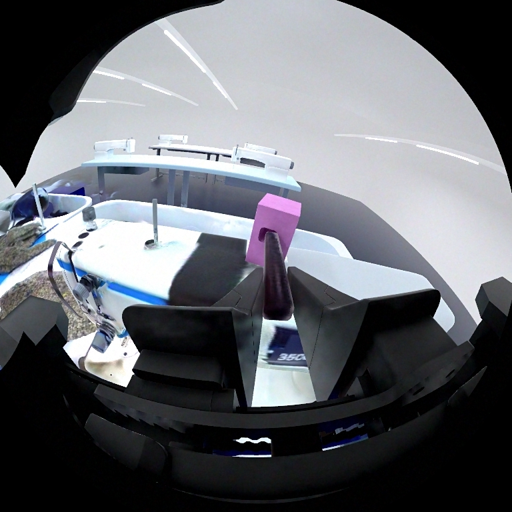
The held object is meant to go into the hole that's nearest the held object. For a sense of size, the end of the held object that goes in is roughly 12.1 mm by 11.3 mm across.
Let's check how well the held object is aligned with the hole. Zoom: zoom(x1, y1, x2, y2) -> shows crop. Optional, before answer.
zoom(210, 180, 310, 280)
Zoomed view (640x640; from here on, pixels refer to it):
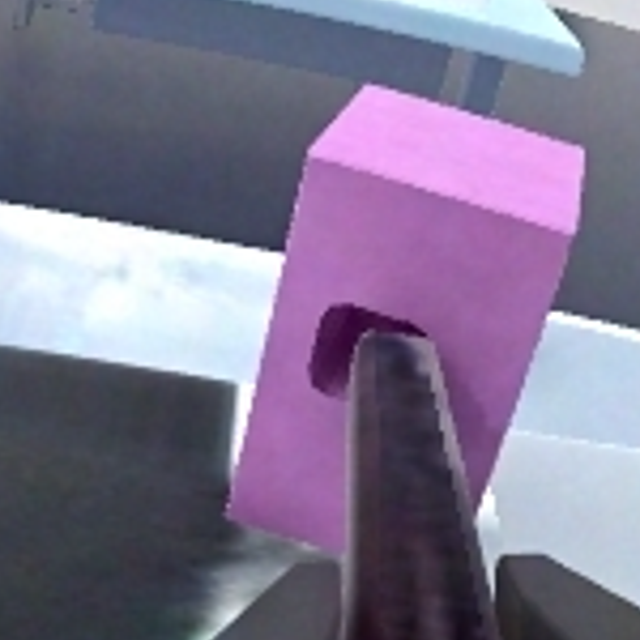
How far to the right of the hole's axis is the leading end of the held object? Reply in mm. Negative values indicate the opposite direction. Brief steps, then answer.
Leading end at (391, 365), hole at (367, 360)
Gap along the axis ≈ 2.9 mm
Pushed straight in, it lands at (395, 356)
Its miss has a component of 23.7 px to the right
Scale that way ≈ 7.38 px/mm
Offset = 23.7 / 7.38 = 3.2 mm
Answer: 3.2
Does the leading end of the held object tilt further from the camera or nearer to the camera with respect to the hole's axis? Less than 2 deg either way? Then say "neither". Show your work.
Leading end at (391, 365)
50 mm back along its center line: (412, 581)
If it were straight, that would be at (303, 579)
The difference has a component of 34.0 px nearer to the camera
At about 8.12 px/mm, that's 34.0 / 8.12 = 4.2 mm
Its tail end leans asin(4.2 / 50) = 5° that way, so its leading end points further from the camera
Answer: further
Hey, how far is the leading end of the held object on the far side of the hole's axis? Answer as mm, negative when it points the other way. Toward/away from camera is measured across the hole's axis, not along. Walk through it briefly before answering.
Leading end at (391, 365), hole at (367, 360)
Gap along the axis ≈ 2.9 mm
Pushed straight in, it lands at (395, 356)
Its miss has a component of 14.5 px nearer to the camera
Scale that way ≈ 6.56 px/mm
Offset = 14.5 / 6.56 = 2.2 mm
Answer: -2.2
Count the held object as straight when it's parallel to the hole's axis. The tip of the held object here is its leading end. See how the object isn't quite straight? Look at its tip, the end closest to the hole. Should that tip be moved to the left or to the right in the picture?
Right
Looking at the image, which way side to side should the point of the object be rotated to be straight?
Right
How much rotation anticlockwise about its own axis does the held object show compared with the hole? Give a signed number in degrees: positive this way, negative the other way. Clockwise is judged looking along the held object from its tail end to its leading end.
7
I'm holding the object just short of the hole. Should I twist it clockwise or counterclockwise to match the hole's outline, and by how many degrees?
Clockwise, 7 degrees.
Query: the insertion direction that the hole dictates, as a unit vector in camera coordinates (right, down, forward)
[0.24, -0.51, 0.83]
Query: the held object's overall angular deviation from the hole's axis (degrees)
12 deg
